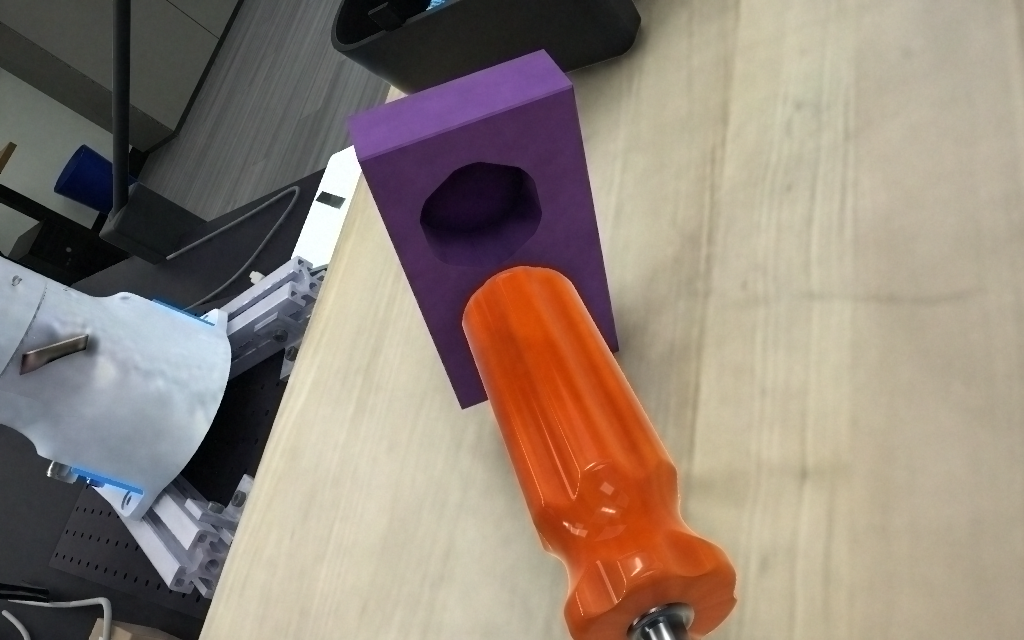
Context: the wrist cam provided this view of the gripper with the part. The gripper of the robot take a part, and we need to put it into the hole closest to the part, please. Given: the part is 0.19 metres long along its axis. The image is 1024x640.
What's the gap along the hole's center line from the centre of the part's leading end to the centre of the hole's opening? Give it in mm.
24.4 mm
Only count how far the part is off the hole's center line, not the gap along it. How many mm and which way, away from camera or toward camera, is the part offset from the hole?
10.8 mm away from the camera.
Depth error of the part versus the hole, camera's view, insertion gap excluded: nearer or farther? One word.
farther
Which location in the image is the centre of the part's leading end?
(516, 306)
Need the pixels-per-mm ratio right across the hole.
3.9
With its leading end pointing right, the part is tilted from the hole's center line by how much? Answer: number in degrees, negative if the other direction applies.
0
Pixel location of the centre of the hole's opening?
(482, 217)
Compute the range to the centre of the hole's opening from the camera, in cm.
20.0 cm
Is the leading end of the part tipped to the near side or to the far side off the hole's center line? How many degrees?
far side, 1 deg
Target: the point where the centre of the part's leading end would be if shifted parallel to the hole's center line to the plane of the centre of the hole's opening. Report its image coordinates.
(490, 250)
